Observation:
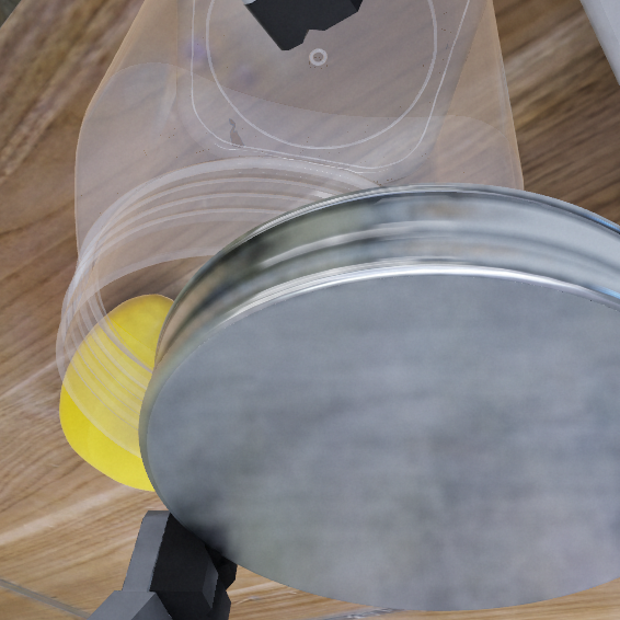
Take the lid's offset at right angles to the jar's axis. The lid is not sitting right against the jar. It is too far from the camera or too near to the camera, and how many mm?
Too near to the camera, by 11.8 mm.
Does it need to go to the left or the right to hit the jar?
left
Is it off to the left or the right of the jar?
right
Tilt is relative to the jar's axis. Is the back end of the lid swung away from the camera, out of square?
No
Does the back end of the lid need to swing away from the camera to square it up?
Yes
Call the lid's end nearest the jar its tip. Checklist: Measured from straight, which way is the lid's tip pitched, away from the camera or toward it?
The tip is pitched 6° away from the camera.
